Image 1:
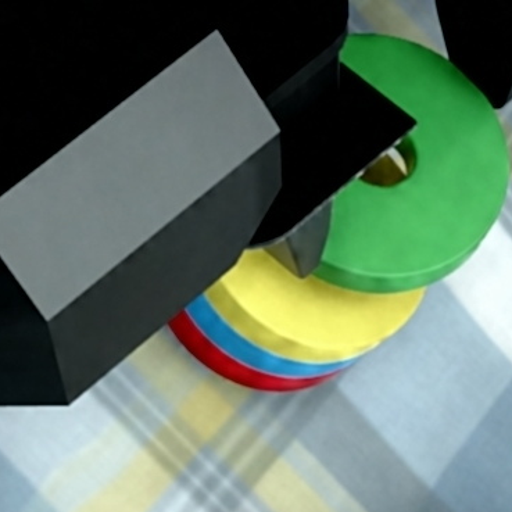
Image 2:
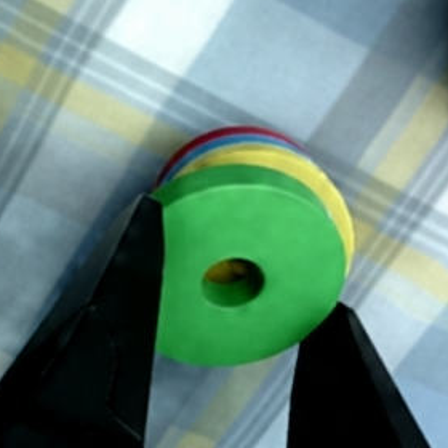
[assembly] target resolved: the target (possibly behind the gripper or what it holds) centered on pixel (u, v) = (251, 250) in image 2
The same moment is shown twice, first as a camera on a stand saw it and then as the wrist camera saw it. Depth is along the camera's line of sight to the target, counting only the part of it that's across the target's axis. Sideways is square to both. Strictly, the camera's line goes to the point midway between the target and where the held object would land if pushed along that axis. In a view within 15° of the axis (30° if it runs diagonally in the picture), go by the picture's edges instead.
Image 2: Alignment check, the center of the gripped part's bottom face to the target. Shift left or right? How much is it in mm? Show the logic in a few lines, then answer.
Leading end at (226, 259), target at (251, 250)
Gap along the axis ≈ 11.5 mm
Pushed straight on, it lands at (221, 237)
Its miss has a component of 25.9 px left
Scale that way ≈ 4.7 px/mm
Offset = 25.9 / 4.7 = 5.5 mm
So: 5.5 mm right
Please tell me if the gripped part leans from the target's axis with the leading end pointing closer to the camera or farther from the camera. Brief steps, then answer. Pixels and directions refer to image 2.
If it were straight, the gripped part would be seen about 24° from end-on
It's seen about 39° from end-on
Its tail end leans 39 - 24 = 15° farther from the camera, so its leading end points closer to the camera
So: Closer
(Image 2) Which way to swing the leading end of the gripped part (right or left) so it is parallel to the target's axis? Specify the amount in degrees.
0°
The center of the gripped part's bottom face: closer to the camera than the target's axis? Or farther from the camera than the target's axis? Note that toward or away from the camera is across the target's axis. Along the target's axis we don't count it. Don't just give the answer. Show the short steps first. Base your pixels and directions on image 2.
Image 2: leading end at (226, 259), target at (251, 250)
Image 1: leading end at (370, 172), target at (319, 227)
Let g be the gap along the axis, d the offset away from image 2's camera, and s the offset to the right in image 2
s ≈ -5.5 mm
In image 2 it looks 0.0 mm out along the axis: 0.4 g + 0.92 d + 0.04 s = 0.0
In image 1 it looks 12.5 mm out along the axis: 0.57 g - 0.62 d - 0.54 s = 12.5
Solving: g = 11.5 mm, d = -4.8 mm
So: Closer
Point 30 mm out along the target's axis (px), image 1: (400, 153)
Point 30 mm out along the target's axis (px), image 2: (273, 316)
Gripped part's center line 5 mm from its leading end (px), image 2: (230, 274)
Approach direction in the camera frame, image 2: [-0.03, -0.30, 0.95]
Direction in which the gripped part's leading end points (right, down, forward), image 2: [-0.10, -0.53, 0.84]
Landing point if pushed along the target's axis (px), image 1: (340, 199)
